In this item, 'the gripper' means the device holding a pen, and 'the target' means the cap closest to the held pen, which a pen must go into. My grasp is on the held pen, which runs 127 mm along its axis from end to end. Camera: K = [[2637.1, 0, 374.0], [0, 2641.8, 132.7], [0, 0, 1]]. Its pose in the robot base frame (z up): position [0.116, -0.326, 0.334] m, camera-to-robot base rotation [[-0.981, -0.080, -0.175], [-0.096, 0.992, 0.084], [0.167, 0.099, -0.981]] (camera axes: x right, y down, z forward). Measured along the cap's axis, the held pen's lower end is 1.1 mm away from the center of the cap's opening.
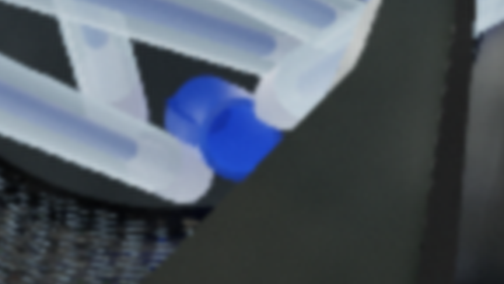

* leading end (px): (256, 115)
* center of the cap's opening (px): (240, 139)
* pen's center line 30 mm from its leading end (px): (322, 76)
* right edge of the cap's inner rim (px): (274, 138)
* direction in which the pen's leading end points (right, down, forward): [-0.26, 0.13, 0.96]
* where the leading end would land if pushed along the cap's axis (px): (255, 114)
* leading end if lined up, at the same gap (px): (241, 140)
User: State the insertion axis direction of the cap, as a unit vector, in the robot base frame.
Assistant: [0.00, 0.00, -1.00]
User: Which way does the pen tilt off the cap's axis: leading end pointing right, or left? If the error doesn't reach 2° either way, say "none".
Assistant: left
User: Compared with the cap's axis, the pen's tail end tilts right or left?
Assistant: right
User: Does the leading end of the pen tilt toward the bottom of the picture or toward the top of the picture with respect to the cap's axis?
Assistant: down
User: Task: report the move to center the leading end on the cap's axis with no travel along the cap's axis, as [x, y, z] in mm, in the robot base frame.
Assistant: [1.4, 2.8, 0.0]
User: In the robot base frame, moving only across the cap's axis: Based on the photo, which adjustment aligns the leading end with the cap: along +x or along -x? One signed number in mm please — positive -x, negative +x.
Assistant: -1.4
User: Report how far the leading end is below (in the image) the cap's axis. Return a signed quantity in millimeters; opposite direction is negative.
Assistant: -2.7
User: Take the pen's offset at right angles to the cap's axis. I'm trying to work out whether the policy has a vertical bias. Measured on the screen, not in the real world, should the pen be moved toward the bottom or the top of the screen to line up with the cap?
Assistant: Bottom
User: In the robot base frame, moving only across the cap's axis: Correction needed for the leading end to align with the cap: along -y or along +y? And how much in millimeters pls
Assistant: +y, 2.8 mm
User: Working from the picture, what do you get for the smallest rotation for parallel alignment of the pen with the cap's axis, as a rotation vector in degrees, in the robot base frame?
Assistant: [-13, 5, 0]
